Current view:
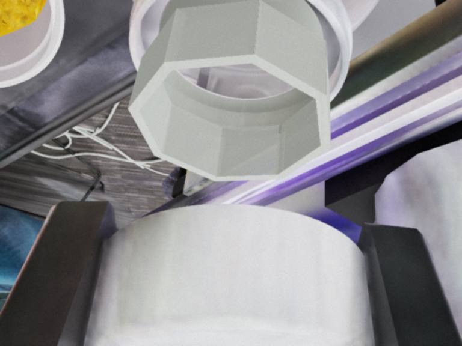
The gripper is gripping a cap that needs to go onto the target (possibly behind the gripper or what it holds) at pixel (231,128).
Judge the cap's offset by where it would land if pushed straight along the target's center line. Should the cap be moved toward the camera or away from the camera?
toward the camera

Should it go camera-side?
Yes.

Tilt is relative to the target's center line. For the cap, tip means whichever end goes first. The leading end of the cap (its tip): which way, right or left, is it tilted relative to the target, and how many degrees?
Left, 4°

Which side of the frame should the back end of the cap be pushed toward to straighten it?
Left

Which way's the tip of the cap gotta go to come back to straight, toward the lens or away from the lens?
Toward

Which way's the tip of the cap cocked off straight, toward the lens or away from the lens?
Away

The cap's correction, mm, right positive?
-2.5 mm

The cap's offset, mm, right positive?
2.5 mm
